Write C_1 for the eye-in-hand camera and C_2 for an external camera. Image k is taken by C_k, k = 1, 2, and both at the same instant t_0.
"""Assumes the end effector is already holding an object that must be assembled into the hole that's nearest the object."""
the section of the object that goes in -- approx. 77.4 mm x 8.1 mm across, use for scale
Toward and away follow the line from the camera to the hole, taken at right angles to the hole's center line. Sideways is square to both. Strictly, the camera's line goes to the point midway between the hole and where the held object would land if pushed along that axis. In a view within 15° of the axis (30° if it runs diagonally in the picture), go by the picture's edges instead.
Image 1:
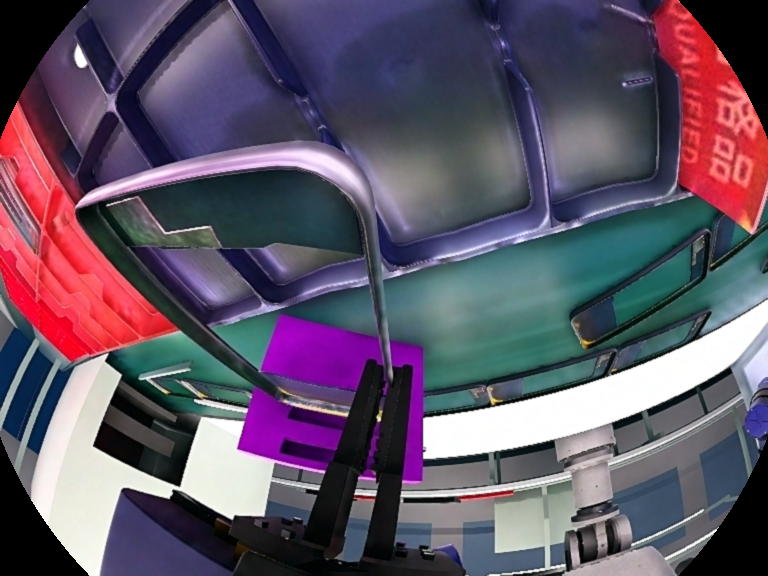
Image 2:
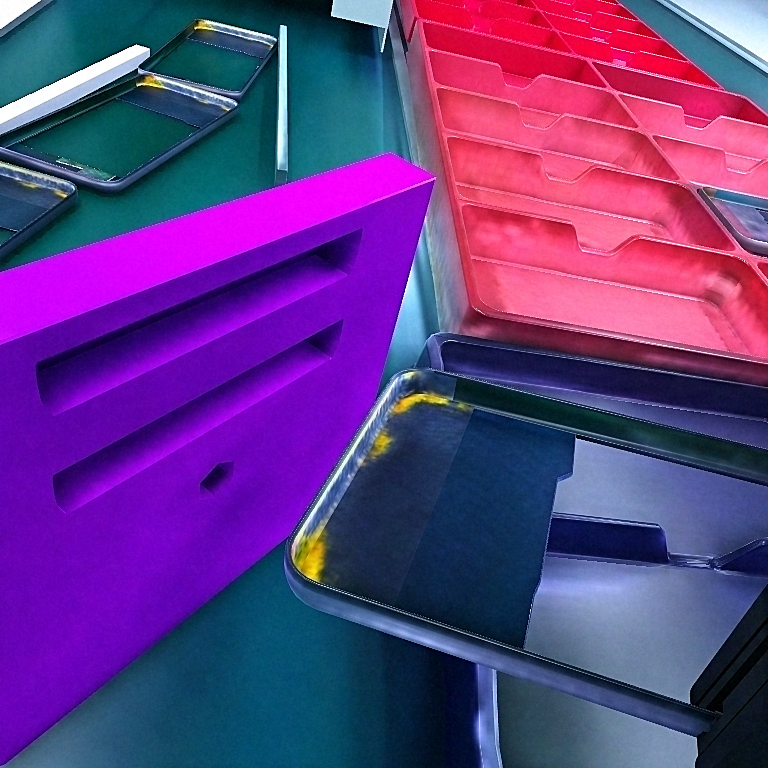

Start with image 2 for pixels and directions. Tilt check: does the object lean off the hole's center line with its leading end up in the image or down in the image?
Down
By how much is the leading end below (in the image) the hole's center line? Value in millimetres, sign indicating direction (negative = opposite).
-7.3
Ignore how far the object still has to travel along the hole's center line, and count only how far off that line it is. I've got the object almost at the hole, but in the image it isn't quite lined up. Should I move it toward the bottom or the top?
bottom
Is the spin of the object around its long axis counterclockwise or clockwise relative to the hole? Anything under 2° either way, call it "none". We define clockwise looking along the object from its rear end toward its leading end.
Clockwise
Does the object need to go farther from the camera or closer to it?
Closer to the camera, by 4.0 mm.
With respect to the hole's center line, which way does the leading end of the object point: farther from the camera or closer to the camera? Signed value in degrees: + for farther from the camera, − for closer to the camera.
-4
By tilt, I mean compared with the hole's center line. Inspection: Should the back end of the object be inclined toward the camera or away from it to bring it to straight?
The back end should be inclined 4° toward the camera.
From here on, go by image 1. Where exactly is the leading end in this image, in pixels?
(337, 409)
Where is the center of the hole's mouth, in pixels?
(342, 422)
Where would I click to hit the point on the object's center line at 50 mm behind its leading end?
(315, 389)
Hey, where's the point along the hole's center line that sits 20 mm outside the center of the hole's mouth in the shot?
(347, 414)
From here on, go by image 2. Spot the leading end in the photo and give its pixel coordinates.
(346, 456)
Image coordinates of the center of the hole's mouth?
(223, 403)
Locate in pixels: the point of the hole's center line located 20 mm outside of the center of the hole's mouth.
(286, 453)
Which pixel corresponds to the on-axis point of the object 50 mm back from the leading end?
(577, 520)
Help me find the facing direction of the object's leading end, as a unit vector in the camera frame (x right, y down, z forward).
[-0.95, -0.23, 0.22]
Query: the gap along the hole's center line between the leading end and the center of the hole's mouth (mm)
30.0 mm
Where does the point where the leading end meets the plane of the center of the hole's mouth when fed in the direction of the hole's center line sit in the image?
(250, 384)
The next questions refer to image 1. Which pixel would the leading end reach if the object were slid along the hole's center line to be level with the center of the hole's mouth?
(331, 421)
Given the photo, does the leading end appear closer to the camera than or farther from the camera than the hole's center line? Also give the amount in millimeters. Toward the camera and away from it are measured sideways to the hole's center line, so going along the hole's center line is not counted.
Closer, 3.8 mm
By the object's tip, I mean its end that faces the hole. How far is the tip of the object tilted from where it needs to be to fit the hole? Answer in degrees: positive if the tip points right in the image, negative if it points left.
+15°
